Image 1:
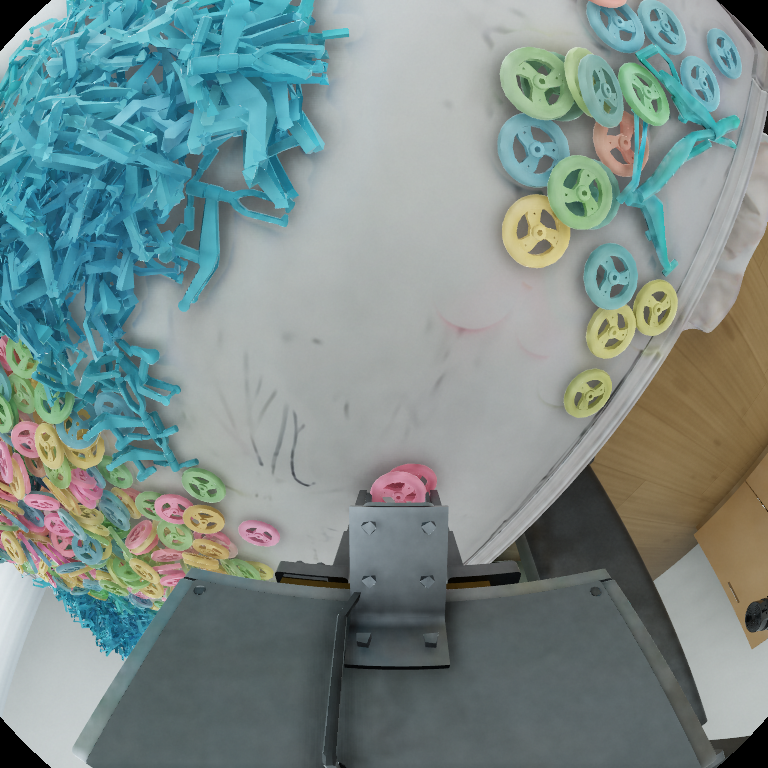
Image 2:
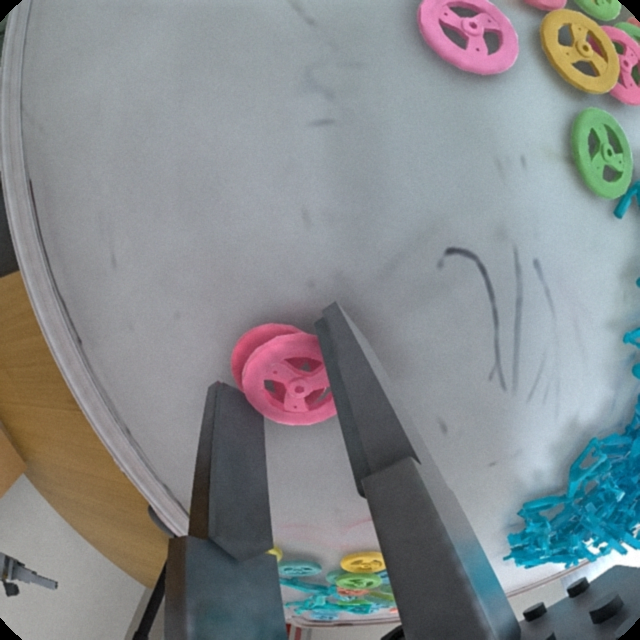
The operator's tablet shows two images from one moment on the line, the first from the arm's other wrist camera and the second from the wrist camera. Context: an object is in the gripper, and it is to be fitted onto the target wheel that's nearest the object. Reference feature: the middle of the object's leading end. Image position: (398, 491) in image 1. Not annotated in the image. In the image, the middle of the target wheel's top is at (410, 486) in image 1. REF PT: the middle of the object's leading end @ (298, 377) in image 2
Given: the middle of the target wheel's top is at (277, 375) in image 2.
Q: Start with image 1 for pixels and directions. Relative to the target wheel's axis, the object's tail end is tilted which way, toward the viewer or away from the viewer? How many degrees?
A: Toward, 10.9°
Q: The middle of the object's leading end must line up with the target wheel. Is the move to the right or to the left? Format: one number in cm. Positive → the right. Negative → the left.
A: +0.7
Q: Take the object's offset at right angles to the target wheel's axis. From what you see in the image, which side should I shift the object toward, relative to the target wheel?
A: The right
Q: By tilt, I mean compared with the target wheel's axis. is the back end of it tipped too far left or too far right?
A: left
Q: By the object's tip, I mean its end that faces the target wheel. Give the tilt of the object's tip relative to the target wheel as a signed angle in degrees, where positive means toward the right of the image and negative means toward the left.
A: +3.1°
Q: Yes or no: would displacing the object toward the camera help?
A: No
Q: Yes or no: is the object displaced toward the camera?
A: Yes
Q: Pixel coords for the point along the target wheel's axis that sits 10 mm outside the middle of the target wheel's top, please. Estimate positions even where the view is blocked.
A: (412, 500)
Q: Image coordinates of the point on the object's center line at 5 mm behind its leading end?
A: (398, 497)
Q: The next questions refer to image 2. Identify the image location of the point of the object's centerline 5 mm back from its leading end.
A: (299, 389)
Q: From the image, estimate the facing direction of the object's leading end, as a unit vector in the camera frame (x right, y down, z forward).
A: [-0.08, -0.47, 0.88]
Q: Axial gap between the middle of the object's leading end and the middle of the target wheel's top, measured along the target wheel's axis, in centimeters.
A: 0.5 cm
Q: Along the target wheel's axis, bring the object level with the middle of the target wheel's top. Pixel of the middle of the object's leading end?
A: (301, 368)
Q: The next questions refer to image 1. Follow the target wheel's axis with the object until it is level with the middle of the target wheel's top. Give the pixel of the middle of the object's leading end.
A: (397, 485)
